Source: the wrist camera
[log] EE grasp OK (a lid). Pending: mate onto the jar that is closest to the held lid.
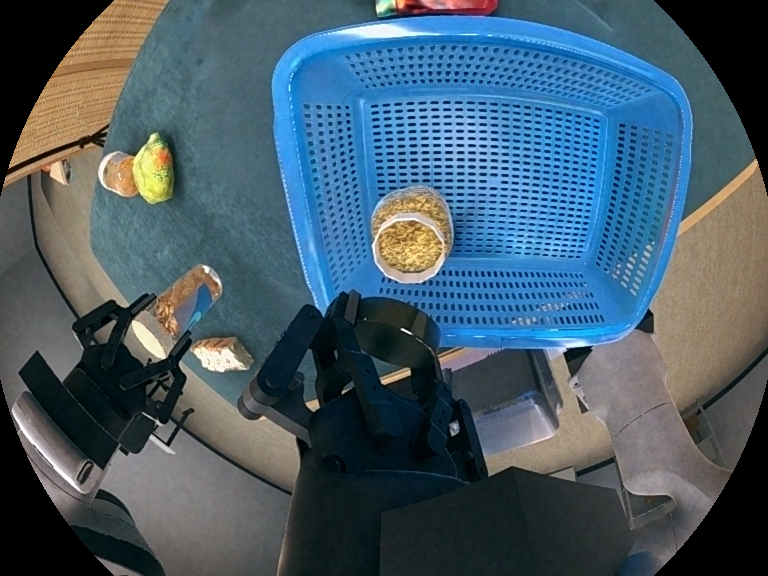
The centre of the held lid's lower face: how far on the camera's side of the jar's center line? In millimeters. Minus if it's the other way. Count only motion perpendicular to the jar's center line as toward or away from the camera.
-30.4
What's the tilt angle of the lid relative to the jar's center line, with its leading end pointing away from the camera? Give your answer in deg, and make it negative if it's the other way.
-22
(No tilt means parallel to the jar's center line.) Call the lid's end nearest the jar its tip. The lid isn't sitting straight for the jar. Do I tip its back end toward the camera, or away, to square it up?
Toward
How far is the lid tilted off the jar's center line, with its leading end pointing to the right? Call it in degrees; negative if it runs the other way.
+9
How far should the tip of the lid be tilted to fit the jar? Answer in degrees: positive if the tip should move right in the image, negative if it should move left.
-9°
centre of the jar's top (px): (408, 252)
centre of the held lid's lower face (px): (396, 324)
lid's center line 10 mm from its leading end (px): (391, 337)
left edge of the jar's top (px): (372, 246)
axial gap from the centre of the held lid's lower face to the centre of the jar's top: 50.9 mm
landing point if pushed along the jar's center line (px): (404, 285)
